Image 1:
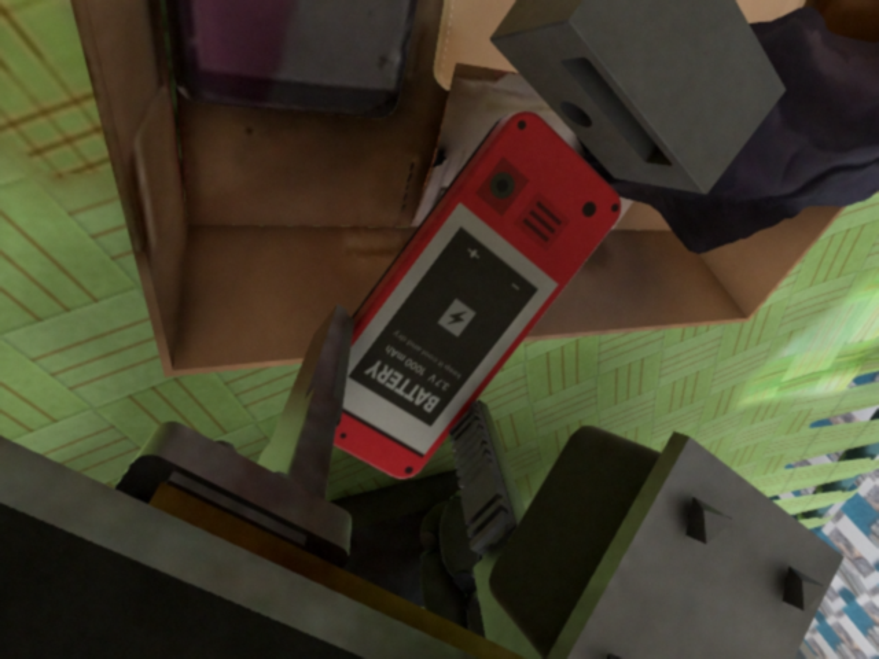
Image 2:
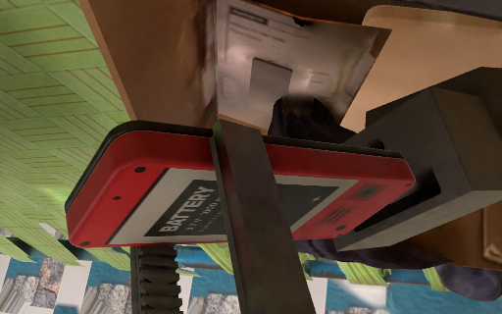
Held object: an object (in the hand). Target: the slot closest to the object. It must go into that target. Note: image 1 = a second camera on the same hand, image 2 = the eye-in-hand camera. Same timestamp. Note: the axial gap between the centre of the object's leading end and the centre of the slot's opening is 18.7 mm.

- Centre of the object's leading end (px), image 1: (571, 155)
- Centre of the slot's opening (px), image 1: (618, 115)
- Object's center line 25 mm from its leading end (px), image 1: (519, 223)
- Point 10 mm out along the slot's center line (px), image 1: (598, 143)
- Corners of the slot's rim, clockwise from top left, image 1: (559, 60), (586, 56), (673, 166), (644, 162)
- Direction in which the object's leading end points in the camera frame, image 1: [0.60, -0.79, -0.10]
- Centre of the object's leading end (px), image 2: (372, 198)
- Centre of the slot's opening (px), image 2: (390, 199)
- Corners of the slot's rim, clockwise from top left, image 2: (346, 205), (429, 162), (442, 192), (355, 233)
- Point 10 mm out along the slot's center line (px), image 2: (374, 200)
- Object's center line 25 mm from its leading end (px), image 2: (327, 196)
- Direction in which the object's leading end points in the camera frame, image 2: [0.79, 0.07, 0.61]
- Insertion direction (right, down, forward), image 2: [0.79, 0.04, 0.61]
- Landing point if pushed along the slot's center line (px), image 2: (402, 197)
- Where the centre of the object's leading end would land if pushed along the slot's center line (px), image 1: (610, 101)

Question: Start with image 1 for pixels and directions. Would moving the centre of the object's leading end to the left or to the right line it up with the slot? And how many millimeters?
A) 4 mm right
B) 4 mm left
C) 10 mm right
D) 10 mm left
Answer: A

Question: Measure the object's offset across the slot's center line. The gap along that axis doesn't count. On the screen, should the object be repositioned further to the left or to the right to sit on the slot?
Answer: It should be repositioned further to the right.

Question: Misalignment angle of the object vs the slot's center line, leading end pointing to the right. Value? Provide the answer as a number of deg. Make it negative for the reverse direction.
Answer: 1

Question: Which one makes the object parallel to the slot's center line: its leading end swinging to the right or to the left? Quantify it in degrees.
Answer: 1 degree left

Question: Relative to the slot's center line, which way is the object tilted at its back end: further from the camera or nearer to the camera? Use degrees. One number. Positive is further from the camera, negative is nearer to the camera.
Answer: 1

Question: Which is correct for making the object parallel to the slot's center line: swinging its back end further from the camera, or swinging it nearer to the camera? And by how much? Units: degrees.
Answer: 1 degree nearer

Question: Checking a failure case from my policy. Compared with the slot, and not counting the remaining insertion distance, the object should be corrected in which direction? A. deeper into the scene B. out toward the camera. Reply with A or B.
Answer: A

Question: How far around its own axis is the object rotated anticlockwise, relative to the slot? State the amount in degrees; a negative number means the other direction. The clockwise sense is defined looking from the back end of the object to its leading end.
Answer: 8

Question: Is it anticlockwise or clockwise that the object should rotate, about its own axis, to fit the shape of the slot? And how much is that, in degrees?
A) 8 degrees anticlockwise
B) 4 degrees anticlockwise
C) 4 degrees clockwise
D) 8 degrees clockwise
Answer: D

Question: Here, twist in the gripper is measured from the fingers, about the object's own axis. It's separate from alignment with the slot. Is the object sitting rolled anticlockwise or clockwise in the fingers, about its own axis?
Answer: Clockwise
